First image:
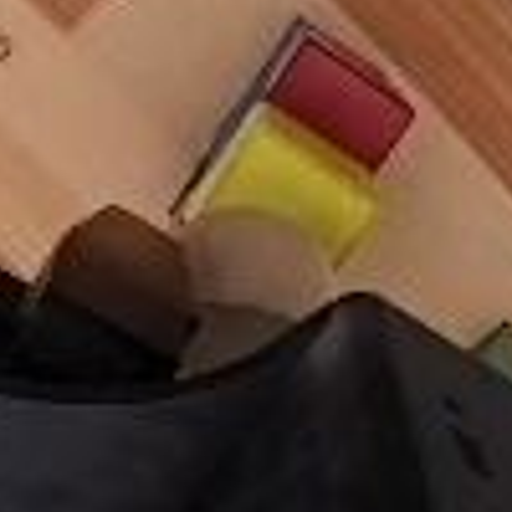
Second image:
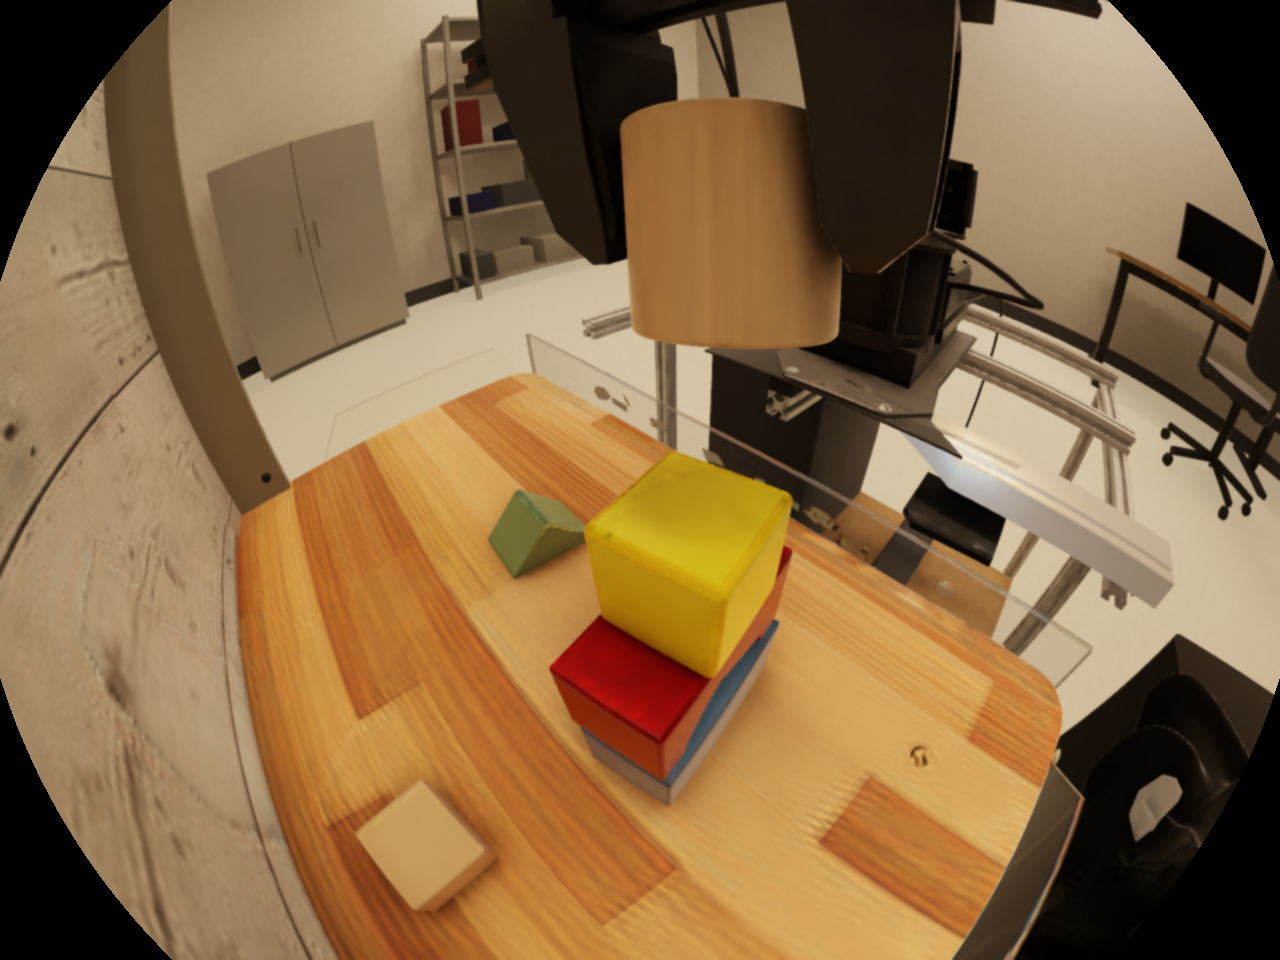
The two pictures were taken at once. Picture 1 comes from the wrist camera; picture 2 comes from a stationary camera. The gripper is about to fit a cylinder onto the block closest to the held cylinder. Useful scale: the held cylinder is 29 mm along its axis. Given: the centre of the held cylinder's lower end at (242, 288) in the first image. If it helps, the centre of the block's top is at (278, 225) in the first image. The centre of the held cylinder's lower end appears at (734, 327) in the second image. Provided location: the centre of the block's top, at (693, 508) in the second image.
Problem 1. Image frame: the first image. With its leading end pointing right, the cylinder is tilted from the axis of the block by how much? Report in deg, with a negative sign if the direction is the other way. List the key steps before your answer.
Leading end at (242, 288)
10 mm back along its center line: (239, 322)
If it were straight, that would be at (238, 312)
The difference has a component of 1.9 px right
At about 6.81 px/mm, that's 1.9 / 6.81 = 0.3 mm
Its back end leans asin(0.3 / 10) = 2° that way, so its leading end points left
=> -2
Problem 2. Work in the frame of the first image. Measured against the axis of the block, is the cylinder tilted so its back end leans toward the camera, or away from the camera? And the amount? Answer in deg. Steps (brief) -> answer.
If it were straight, the cylinder would be seen about 20° from end-on
It's seen about 30° from end-on
Its back end leans 30 - 20 = 10° away from the camera, so its leading end points toward the camera
=> Away, 10°
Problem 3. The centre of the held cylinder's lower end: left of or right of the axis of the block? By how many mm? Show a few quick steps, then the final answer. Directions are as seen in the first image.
Leading end at (242, 288), block at (278, 225)
Gap along the axis ≈ 33.5 mm
Pushed straight on, it lands at (250, 227)
Its miss has a component of 27.2 px left
Scale that way ≈ 5.3 px/mm
Offset = 27.2 / 5.3 = 5.1 mm
=> Left, 5.1 mm
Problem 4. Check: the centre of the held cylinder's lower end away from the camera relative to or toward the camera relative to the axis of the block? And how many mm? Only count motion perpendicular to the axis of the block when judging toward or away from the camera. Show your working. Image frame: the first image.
The first image: leading end at (242, 288), block at (278, 225)
The second image: leading end at (734, 327), block at (693, 508)
Let g be the gap along the axis, d the offset away from the first image's camera, and s the offset to the right in the first image
s ≈ -5.1 mm
In the first image it looks 10.0 mm out along the axis: 0.28 g + 0.96 d + 0.05 s = 10.0
In the second image it looks 25.4 mm out along the axis: 0.74 g + 0.67 d + 0.01 s = 25.4
Solving: g = 33.6 mm, d = 0.9 mm
=> Away, 0.9 mm
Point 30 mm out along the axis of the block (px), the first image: (275, 279)
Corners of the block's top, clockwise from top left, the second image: (580, 525), (670, 445), (795, 491), (725, 597)
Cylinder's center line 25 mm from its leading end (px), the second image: (731, 152)
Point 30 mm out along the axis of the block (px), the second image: (698, 351)
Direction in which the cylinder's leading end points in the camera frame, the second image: [0.05, 0.87, 0.48]
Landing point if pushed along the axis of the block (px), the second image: (722, 506)
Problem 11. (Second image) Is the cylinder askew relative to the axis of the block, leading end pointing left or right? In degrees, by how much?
Right, 2°
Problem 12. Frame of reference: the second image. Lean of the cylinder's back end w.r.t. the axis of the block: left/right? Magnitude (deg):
Left, 2°
